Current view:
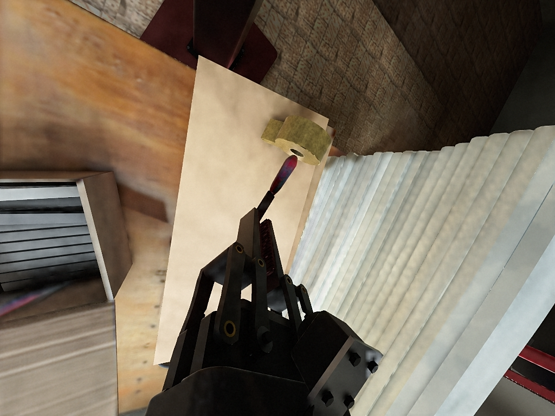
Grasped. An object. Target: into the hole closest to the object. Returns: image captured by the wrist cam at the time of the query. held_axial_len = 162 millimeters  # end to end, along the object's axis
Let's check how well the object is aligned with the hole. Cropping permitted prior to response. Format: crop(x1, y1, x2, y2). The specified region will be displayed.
crop(250, 120, 350, 220)
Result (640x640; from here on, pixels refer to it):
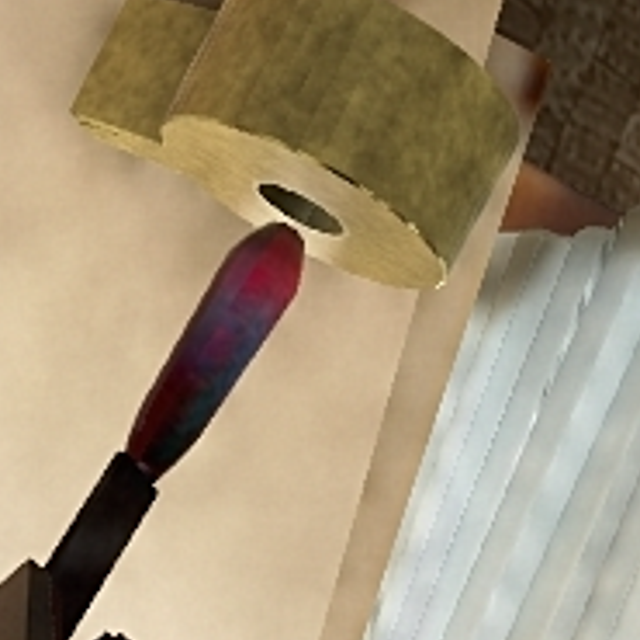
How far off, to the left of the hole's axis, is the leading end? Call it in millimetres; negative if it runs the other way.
+0.3
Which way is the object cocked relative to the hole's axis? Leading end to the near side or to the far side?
Far side
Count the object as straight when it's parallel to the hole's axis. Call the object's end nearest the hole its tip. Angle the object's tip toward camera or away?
toward
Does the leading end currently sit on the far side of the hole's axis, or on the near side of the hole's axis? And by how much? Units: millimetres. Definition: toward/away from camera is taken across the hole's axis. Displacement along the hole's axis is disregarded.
Unclear from this view: probably between 4.0 mm to the near side and 8.0 mm to the far side. I'd look again from closer, or from another side.
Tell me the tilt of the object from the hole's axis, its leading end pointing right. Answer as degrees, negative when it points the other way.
+3
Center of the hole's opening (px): [300, 209]
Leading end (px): [283, 238]
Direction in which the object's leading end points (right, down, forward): [0.48, -0.81, 0.34]
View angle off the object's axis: 54 degrees
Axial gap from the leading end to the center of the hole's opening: 6.8 mm
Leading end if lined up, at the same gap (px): [284, 239]
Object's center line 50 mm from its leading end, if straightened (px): [170, 454]
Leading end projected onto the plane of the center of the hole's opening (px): [299, 209]
